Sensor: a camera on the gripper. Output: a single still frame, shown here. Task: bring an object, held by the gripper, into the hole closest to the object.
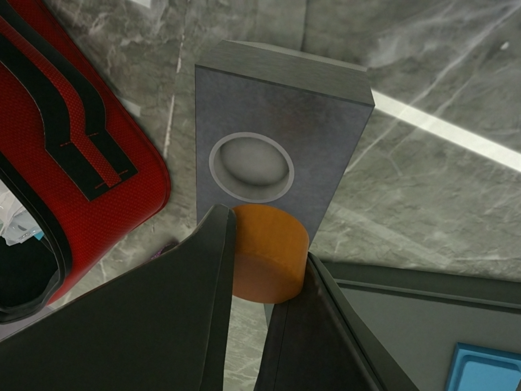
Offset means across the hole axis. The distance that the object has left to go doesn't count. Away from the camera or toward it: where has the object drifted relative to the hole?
Toward it
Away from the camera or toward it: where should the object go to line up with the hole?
Away from it
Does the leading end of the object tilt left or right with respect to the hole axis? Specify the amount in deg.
Right, 2 deg
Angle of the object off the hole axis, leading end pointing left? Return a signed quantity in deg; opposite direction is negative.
-2
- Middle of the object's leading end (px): [263, 236]
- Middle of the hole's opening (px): [250, 171]
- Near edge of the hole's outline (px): [258, 138]
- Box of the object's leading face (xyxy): [219, 204, 309, 262]
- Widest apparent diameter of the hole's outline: 78 px
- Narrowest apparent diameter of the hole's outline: 60 px
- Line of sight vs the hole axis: 39 deg
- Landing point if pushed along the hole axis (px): [277, 173]
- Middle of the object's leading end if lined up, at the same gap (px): [229, 232]
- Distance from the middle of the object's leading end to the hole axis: 10.9 mm
